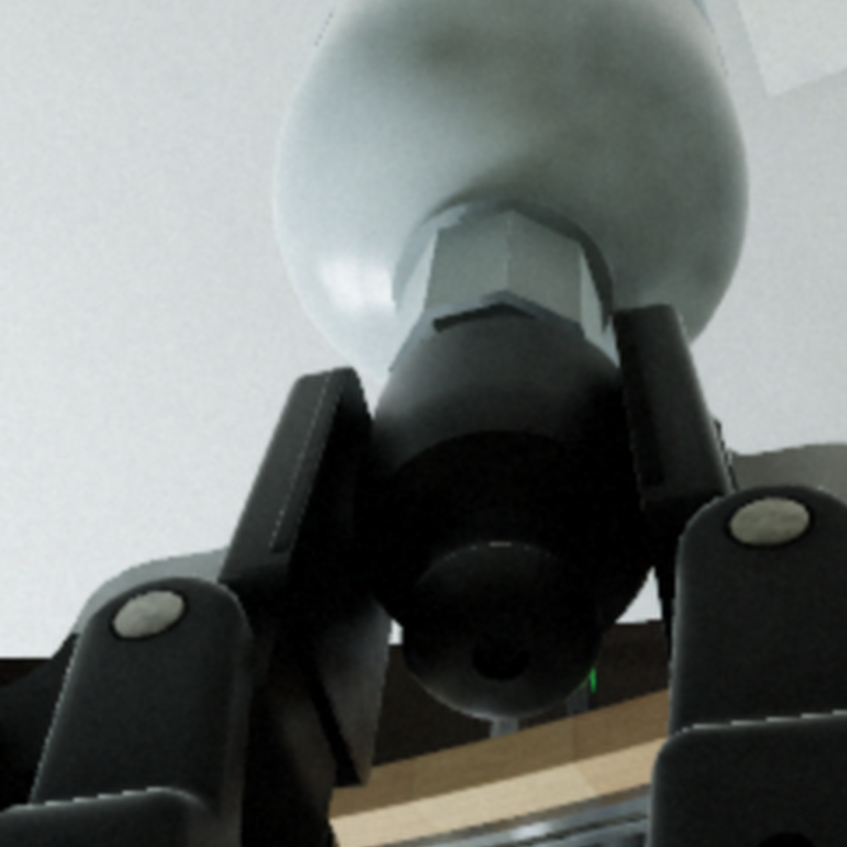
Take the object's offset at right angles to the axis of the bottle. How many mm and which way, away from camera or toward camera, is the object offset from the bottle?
2.7 mm away from the camera.
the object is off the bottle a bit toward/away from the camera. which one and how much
away, 2.7 mm
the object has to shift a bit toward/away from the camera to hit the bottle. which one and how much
toward, 2.7 mm
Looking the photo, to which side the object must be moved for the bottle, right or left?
Left
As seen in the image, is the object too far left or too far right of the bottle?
Too far right
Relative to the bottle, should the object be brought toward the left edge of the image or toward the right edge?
It should be brought toward the left edge.
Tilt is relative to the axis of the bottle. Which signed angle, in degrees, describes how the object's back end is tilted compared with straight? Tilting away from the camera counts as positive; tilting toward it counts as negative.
-12°
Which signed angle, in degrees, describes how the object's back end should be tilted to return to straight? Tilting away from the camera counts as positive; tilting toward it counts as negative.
+12°
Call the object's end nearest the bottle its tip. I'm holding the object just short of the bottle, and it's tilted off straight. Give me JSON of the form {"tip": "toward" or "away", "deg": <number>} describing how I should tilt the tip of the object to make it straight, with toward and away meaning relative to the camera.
{"tip": "toward", "deg": 12}
